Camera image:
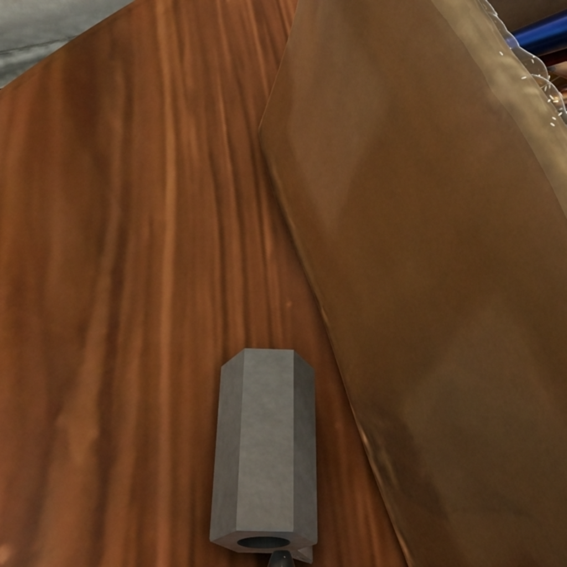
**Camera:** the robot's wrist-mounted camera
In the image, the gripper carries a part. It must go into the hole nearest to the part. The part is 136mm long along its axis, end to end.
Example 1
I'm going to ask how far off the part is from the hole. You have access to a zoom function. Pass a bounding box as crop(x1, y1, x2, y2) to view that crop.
crop(200, 397, 370, 567)
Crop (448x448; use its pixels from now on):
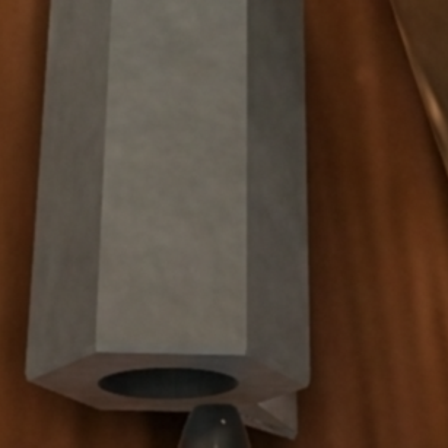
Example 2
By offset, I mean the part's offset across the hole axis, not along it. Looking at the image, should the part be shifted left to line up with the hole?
Yes
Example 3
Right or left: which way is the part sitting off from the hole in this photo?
right
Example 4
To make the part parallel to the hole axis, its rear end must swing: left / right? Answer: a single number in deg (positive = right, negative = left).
-0.1
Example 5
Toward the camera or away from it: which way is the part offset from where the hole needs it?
Away
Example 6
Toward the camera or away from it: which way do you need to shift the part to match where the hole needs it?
Toward
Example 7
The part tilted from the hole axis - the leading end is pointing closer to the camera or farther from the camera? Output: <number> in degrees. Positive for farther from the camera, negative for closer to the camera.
-13.7
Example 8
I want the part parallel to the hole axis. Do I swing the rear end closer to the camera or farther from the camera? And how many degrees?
Closer, 13.7°
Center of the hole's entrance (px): x=167, y=383
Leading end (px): x=215, y=403
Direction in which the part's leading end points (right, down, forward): [0.01, -0.94, 0.35]
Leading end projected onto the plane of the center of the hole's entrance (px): x=215, y=389
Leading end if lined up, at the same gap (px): x=167, y=398
